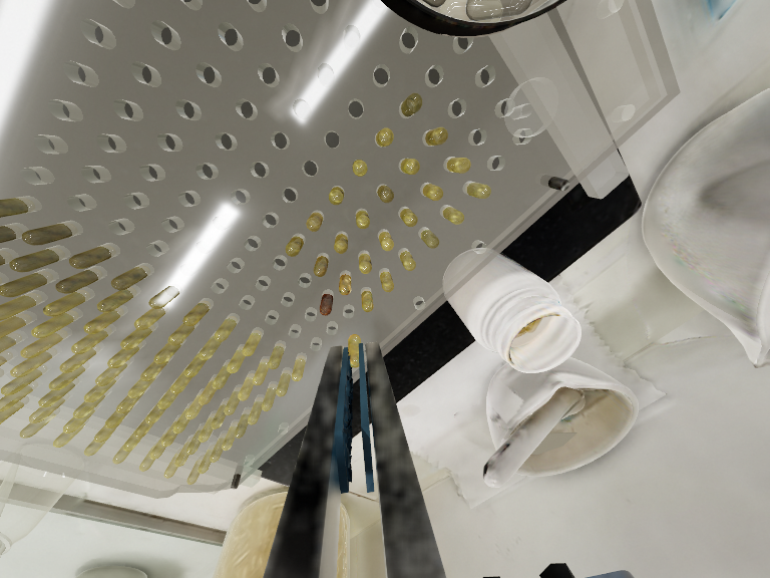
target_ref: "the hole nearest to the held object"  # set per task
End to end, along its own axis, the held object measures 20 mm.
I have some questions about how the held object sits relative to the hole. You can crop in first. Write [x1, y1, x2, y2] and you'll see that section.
[300, 270, 410, 380]
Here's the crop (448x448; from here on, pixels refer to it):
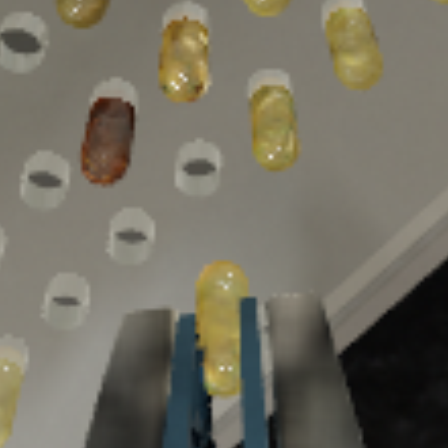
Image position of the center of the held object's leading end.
[222, 270]
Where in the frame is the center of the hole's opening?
[199, 178]
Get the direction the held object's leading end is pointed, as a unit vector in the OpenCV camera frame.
[-0.13, -0.46, 0.88]
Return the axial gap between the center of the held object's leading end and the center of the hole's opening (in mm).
26 mm
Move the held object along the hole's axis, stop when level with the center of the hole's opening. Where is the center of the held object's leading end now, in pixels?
[219, 156]
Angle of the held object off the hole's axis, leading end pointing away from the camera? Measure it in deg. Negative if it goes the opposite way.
-1
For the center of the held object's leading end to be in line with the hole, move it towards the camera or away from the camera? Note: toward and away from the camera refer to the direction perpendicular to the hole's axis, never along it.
away
